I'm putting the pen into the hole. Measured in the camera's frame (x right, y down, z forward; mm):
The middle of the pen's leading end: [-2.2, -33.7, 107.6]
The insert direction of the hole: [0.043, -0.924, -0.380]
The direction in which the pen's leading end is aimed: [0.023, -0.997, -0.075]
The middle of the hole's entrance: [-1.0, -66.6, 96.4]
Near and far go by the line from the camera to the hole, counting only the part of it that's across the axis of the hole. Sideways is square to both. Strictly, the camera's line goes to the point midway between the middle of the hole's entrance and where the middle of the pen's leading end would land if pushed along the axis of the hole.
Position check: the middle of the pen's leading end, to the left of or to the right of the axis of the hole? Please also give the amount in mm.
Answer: right, 0.3 mm
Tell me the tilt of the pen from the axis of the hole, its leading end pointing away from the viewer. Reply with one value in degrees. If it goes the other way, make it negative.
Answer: 18
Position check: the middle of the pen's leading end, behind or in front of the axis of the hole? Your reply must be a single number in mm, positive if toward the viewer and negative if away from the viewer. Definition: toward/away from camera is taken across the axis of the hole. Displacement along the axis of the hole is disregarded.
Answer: 2.3
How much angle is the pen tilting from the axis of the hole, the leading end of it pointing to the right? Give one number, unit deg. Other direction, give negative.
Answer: -1
